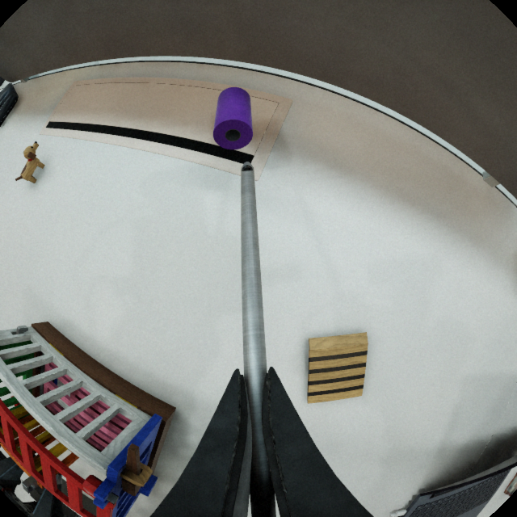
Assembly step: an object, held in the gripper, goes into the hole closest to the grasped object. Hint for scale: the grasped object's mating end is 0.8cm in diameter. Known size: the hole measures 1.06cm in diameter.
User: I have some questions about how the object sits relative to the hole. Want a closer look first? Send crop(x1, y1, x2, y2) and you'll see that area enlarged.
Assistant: crop(180, 100, 290, 210)
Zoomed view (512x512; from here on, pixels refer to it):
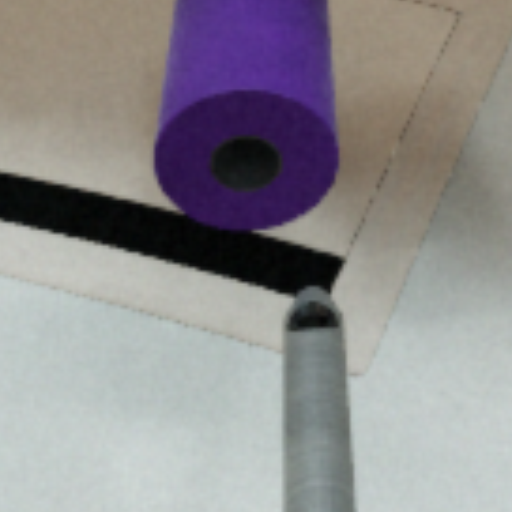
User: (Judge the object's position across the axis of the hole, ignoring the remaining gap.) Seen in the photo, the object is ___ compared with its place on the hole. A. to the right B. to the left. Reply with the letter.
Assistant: A
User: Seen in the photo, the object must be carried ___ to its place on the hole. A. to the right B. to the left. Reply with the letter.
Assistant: B
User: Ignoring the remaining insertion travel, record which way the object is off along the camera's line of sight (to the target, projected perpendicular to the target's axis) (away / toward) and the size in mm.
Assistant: Toward, 1.9 mm
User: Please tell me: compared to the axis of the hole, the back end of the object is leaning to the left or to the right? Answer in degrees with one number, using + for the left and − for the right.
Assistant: 1
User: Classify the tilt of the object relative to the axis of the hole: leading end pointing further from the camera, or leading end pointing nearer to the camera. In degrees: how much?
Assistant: Further, 11°
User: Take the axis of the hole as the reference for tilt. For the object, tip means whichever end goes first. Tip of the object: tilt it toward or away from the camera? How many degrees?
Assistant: Toward, 11°
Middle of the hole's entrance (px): [246, 163]
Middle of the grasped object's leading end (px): [313, 299]
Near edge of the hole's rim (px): [245, 137]
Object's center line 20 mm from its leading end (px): [315, 385]
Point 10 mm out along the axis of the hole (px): [244, 201]
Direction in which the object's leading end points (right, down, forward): [-0.05, -0.82, 0.57]
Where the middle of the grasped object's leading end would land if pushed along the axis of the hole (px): [307, 153]
